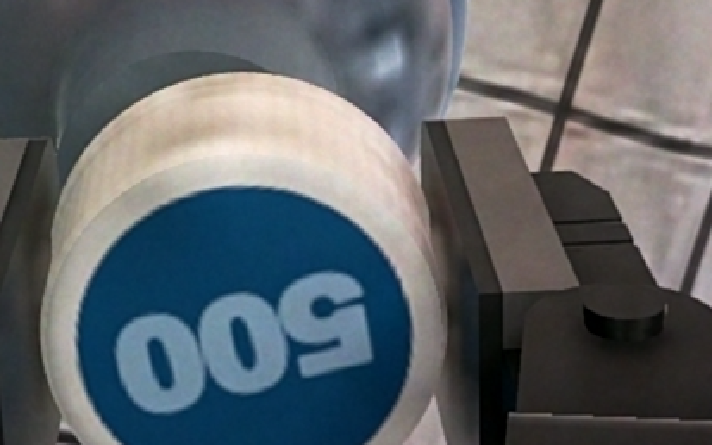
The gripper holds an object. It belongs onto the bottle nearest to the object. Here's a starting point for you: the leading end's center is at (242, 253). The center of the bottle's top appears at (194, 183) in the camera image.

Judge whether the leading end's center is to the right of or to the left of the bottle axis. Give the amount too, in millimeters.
3.9 mm right
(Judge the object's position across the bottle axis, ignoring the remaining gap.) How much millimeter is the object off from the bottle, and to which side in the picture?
3.9 mm to the right
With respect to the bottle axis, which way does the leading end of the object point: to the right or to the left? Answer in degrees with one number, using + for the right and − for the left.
1
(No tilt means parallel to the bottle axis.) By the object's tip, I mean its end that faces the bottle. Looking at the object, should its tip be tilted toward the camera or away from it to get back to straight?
toward
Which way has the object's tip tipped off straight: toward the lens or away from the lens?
Away from the lens, by 2°.
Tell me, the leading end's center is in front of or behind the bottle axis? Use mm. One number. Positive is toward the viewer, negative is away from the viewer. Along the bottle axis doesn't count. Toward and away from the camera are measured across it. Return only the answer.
-0.1
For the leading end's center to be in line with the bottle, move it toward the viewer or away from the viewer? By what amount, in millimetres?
0.1 mm toward
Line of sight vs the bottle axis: 23°
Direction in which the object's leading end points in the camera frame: [-0.04, -0.30, 0.95]
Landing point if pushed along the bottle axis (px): (238, 182)
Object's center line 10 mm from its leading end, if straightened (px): (246, 308)
